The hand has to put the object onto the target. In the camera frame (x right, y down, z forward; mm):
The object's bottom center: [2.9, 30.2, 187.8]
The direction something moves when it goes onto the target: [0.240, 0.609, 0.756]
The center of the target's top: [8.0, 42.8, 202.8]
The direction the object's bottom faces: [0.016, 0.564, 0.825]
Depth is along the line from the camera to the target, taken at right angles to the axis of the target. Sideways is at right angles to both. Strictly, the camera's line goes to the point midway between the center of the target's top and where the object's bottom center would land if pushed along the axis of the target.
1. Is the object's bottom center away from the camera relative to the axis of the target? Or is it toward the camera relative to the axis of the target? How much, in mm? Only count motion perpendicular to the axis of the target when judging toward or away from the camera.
0.5 mm away
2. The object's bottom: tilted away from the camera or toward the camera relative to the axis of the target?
away
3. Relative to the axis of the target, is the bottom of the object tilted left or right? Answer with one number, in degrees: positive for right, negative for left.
-10
